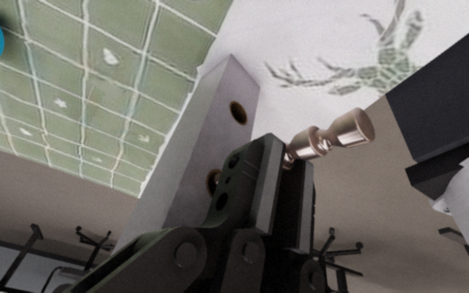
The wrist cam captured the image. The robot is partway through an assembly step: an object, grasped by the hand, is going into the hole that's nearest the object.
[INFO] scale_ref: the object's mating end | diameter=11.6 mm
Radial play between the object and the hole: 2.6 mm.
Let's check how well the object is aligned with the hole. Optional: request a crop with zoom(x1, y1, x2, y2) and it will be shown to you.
zoom(150, 110, 250, 210)
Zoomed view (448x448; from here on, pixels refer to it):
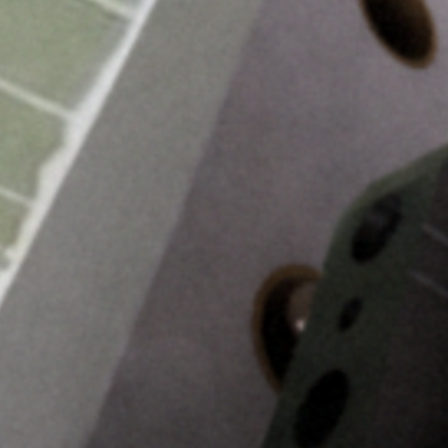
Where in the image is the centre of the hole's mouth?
(312, 340)
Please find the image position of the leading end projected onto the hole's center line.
(322, 337)
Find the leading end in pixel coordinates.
(313, 317)
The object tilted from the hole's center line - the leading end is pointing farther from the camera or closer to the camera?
farther
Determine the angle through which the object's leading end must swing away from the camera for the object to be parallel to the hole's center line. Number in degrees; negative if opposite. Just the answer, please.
-12
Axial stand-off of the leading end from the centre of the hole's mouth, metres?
0.0018 m
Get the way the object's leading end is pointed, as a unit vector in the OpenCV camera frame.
[-0.60, 0.33, 0.73]
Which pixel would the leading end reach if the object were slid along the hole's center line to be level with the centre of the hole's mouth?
(303, 321)
